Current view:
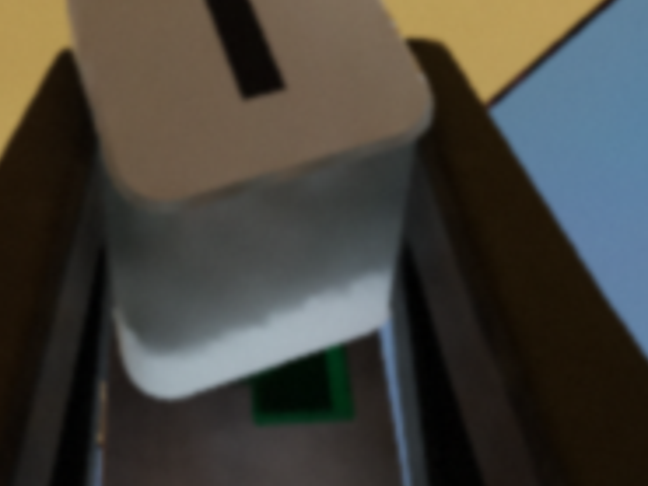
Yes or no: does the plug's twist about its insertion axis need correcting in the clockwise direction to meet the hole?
Yes
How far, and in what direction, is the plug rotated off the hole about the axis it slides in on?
14.3 degrees counterclockwise
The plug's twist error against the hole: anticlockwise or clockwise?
The twist error is anticlockwise.
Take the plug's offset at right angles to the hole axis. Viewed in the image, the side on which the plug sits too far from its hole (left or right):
Left
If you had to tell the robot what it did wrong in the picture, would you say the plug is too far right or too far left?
I'd say it's too far left.
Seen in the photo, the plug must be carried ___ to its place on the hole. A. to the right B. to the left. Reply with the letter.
A
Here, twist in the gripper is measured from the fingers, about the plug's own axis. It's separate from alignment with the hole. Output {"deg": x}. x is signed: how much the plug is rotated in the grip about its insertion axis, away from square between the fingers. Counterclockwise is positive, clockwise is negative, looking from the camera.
{"deg": 16.8}
